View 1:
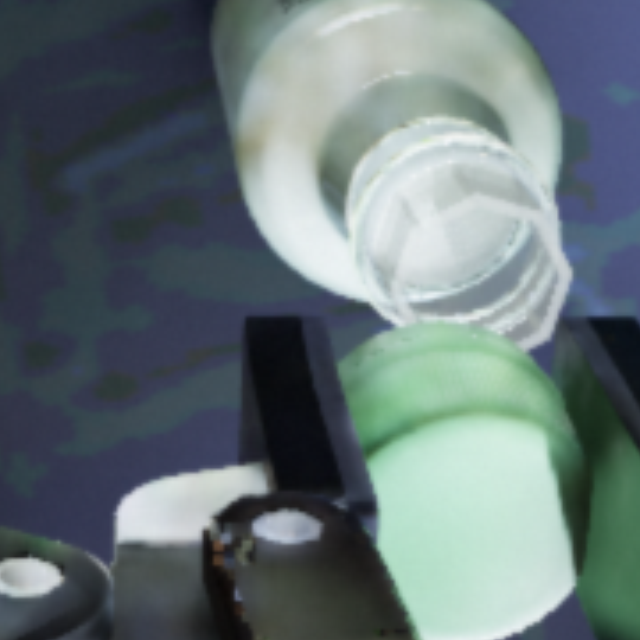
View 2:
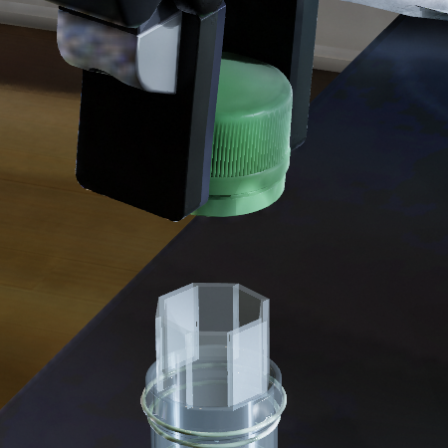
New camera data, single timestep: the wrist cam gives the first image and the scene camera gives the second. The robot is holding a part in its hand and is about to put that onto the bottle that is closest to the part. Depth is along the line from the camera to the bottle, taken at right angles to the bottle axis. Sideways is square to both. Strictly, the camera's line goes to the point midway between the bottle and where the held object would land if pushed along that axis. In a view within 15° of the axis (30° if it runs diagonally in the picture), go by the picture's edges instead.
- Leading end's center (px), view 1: (431, 438)
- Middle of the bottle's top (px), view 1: (481, 283)
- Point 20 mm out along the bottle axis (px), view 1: (516, 343)
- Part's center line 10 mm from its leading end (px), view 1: (448, 487)
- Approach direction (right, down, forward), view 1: [-0.02, -0.29, 0.96]
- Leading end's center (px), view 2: (209, 181)
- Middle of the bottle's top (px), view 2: (212, 308)
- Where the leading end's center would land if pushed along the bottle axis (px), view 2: (211, 340)
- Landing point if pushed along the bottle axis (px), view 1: (391, 336)
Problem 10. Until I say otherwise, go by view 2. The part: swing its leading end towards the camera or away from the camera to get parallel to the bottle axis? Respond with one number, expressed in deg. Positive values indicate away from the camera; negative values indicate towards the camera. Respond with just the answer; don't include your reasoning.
-2
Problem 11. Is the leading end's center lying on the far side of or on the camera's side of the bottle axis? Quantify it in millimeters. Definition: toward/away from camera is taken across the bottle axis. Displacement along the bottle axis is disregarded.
Camera's side, 11.7 mm
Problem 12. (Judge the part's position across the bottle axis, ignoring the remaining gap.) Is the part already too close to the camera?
Yes
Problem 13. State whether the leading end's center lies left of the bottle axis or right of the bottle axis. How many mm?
Left, 0.3 mm
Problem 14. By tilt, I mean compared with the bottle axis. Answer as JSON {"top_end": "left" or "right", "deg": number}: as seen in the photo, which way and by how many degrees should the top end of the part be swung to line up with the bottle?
{"top_end": "left", "deg": 4}
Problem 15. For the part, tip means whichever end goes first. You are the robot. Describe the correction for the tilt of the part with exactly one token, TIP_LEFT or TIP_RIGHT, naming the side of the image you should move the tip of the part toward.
TIP_RIGHT
